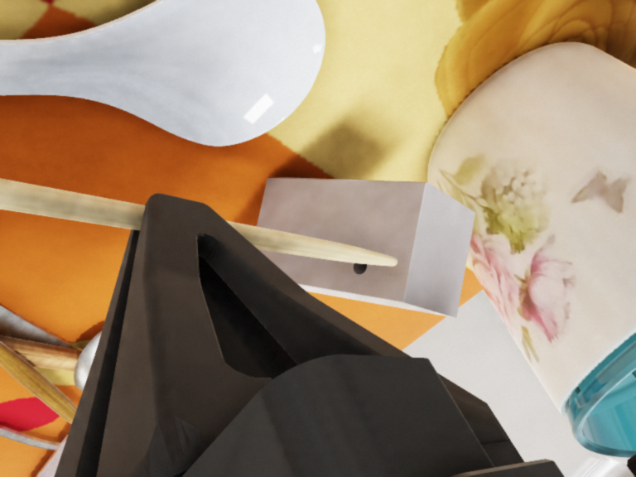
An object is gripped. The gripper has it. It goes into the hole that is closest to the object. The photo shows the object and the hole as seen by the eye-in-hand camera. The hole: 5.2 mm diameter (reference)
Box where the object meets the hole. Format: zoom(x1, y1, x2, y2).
zoom(290, 150, 470, 330)
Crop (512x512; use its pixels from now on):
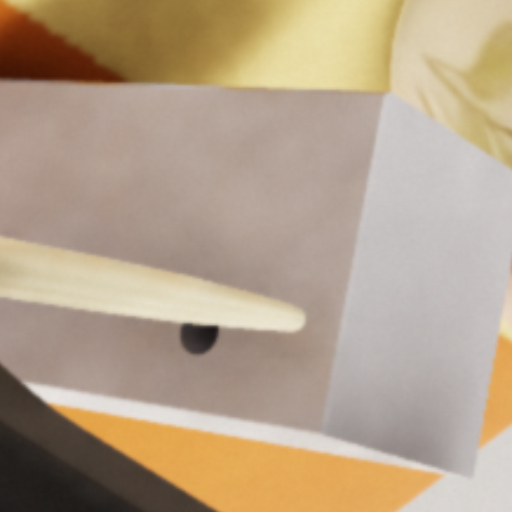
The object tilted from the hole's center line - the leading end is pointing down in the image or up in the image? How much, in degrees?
up, 7°
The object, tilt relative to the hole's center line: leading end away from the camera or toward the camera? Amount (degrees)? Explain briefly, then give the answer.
If it were straight, the object would be seen about 32° from end-on
It's seen about 39° from end-on
Its tail end leans 39 - 32 = 7° away from the camera, so its leading end points toward the camera
Answer: toward, 7°
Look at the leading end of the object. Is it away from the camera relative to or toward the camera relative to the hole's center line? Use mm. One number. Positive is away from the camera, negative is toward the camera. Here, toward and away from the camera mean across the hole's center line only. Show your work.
Leading end at [298, 319], hole at [199, 332]
Gap along the axis ≈ 2.9 mm
Pushed straight in, it lands at [311, 324]
Its miss has a component of 103.4 px toward the camera
Scale that way ≈ 7.55 px/mm
Offset = 103.4 / 7.55 = 13.7 mm
Answer: -13.7
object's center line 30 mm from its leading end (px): [102, 286]
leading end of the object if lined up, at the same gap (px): [185, 327]
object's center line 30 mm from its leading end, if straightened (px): [141, 257]
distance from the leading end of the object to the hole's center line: 14.6 mm
